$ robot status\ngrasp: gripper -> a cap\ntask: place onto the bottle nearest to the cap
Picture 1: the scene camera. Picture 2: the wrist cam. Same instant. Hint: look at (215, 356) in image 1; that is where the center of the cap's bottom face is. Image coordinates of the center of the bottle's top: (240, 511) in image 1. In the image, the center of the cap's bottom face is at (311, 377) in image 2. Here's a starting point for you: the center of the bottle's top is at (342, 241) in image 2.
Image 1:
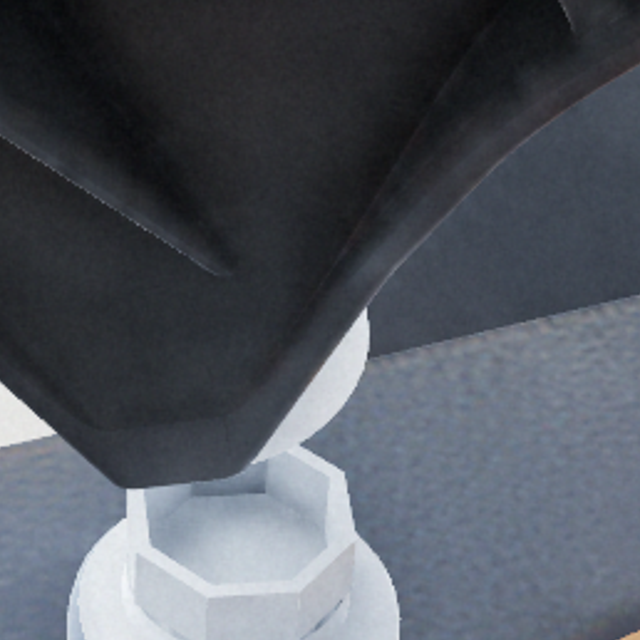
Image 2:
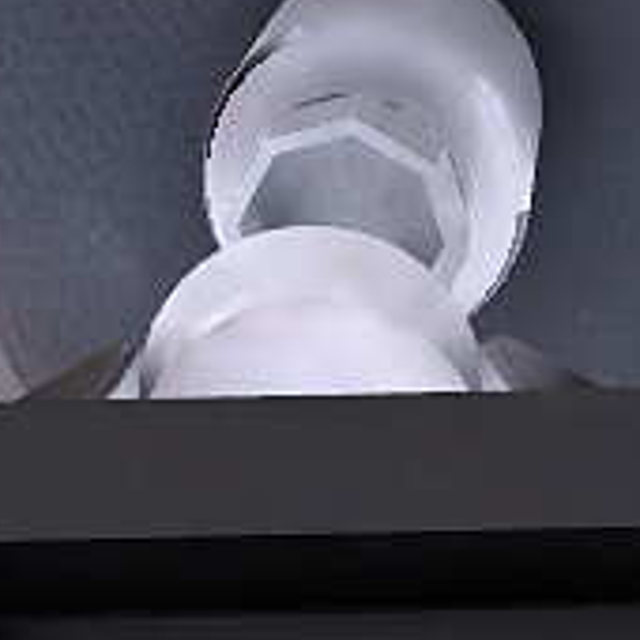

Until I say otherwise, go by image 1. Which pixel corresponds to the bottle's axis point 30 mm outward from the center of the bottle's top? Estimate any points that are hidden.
(255, 272)
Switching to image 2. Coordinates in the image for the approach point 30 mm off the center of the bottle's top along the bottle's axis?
(289, 401)
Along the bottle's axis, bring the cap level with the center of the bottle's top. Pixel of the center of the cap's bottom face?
(343, 276)
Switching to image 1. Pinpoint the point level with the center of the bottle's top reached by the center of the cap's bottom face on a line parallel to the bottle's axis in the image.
(208, 506)
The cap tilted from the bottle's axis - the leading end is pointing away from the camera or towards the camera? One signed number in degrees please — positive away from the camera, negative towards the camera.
8
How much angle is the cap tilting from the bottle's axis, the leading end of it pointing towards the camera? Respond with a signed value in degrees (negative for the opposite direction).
-8
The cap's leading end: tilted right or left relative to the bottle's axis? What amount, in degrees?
9° right
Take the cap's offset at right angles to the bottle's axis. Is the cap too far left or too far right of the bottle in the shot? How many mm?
Left, 3.1 mm
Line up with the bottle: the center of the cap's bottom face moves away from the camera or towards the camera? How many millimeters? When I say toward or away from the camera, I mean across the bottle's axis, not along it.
0.4 mm towards
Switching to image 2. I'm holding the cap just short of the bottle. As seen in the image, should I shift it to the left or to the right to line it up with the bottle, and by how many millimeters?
To the left, 1.0 mm
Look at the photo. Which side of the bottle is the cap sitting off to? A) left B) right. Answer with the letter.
B
